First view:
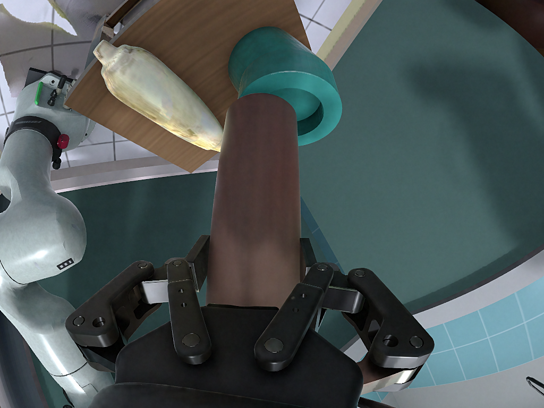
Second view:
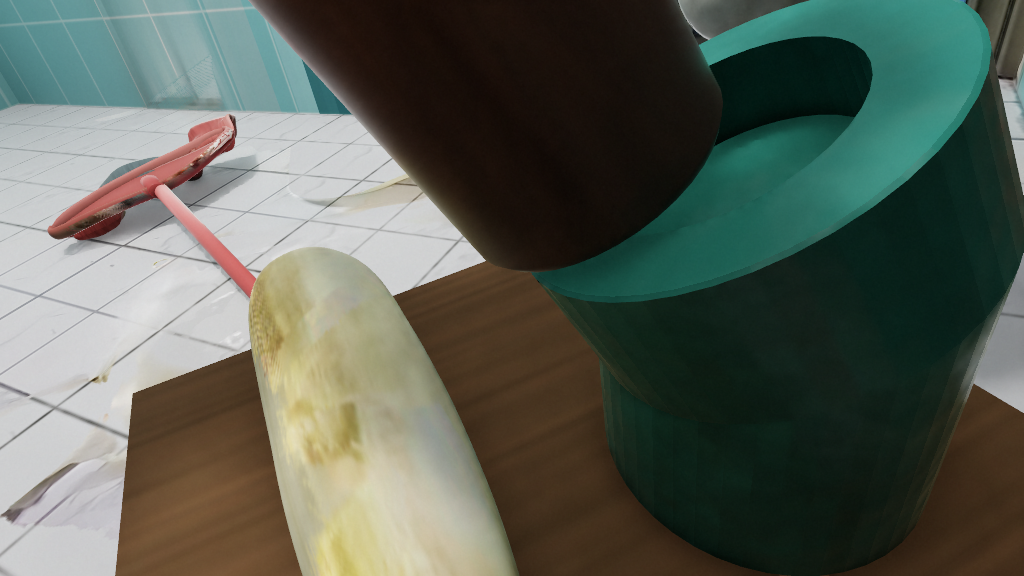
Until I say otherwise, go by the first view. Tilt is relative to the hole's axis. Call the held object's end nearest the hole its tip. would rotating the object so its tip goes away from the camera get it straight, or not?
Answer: yes

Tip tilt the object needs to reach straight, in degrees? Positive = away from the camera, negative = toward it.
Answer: +3°

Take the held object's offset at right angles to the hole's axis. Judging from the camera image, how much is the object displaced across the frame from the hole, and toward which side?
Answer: 25.8 mm toward the left

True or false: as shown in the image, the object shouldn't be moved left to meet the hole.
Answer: True

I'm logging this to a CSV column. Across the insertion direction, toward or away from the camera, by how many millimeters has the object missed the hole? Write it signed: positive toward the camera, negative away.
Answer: 2.6

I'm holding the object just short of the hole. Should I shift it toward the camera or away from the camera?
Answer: I should shift it away from the camera.
